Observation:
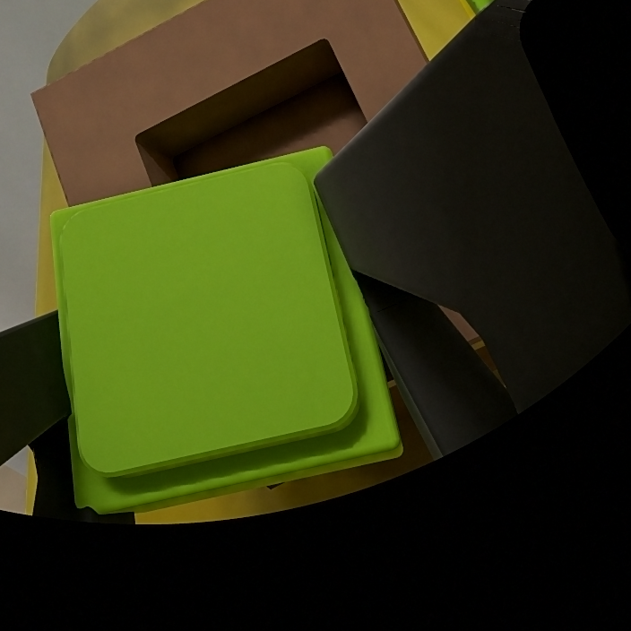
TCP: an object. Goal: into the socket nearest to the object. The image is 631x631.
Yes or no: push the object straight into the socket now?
No. Swing the object's tail end 10° down in the image and 3° farther from the camera, pivoting on its leading end. Twist it 10° counterclockwise, as seen from its tail end. Move the object 21.2 mm up in the image and 8.6 mm farther from the camera. Then guide it straight in.
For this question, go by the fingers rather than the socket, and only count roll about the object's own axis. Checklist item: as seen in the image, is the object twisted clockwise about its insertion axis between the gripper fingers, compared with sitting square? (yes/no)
Yes
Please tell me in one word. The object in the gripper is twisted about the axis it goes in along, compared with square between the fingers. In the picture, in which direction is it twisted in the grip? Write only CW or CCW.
CW
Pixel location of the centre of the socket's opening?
[269, 184]
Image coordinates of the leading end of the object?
[246, 349]
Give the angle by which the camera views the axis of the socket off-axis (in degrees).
20°
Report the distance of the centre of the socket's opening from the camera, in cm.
11.5 cm
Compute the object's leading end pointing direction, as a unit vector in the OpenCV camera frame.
[0.14, 0.36, 0.92]
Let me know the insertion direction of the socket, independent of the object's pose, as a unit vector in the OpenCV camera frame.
[0.26, 0.21, 0.94]
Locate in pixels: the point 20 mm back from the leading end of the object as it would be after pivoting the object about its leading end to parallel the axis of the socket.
[183, 347]
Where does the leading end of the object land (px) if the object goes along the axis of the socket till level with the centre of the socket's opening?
[270, 350]
